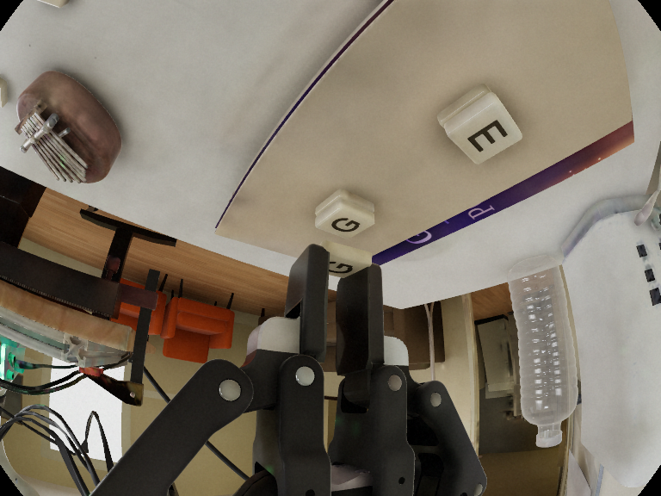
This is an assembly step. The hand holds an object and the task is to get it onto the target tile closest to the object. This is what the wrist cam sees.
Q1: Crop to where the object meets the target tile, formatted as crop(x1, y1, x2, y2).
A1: crop(230, 140, 380, 290)
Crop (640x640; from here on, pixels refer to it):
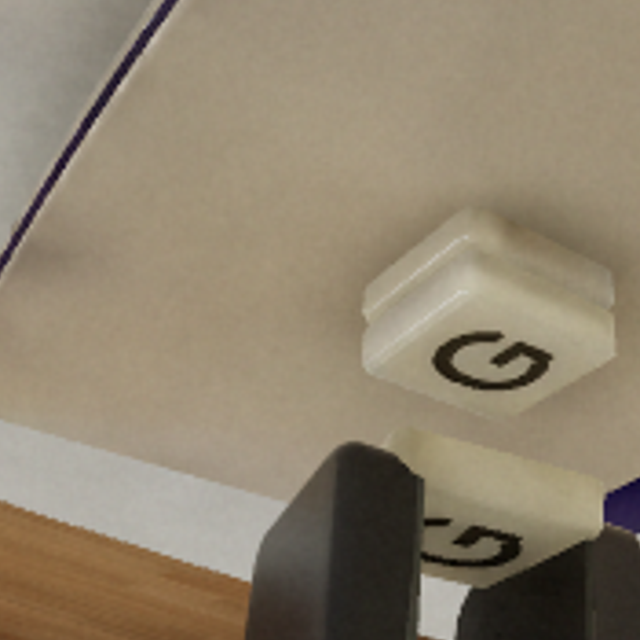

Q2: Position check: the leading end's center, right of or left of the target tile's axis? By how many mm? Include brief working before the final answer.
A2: Leading end at (464, 493), target tile at (488, 365)
Gap along the axis ≈ 17.0 mm
Pushed straight on, it lands at (465, 329)
Its miss has a component of 23.2 px left
Scale that way ≈ 10.2 px/mm
Offset = 23.2 / 10.2 = 2.3 mm
Answer: Left, 2.3 mm

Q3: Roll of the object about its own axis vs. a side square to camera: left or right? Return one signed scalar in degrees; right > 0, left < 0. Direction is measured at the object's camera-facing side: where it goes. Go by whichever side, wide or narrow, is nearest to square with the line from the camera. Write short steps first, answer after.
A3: Across its leading end, its midline runs from (361, 466) to (560, 517)
Square to the camera, that would run from (356, 481) to (571, 504)
So it's rolled about 20° right
Answer: 20

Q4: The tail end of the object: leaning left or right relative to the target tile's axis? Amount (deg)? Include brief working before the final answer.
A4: Leading end at (464, 493)
10 mm back along its center line: (453, 599)
If it were straight, that would be at (462, 600)
The difference has a component of 9.9 px left
At about 11.71 px/mm, that's 9.9 / 11.71 = 0.8 mm
Its tail end leans asin(0.8 / 10) = 5° that way, so its leading end points right
Answer: Left, 5°

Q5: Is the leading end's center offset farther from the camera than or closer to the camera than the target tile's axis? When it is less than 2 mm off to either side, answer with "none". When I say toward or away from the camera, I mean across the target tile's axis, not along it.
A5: Closer

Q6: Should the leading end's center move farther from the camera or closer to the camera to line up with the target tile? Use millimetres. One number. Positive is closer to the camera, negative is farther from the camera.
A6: -6.6

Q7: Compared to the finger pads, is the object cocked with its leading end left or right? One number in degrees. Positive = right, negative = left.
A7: 0

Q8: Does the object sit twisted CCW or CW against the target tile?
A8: It sits twisted 15° CCW.

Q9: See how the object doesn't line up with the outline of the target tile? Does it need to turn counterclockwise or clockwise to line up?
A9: clockwise

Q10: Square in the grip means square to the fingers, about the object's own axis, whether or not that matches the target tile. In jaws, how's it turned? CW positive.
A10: -6°

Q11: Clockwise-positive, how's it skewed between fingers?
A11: -6°
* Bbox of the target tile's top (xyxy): [354, 288, 624, 428]
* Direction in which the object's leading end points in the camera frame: [0.11, -0.89, 0.43]
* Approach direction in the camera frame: [0.02, -0.90, 0.44]
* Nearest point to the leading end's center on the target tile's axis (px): (488, 522)
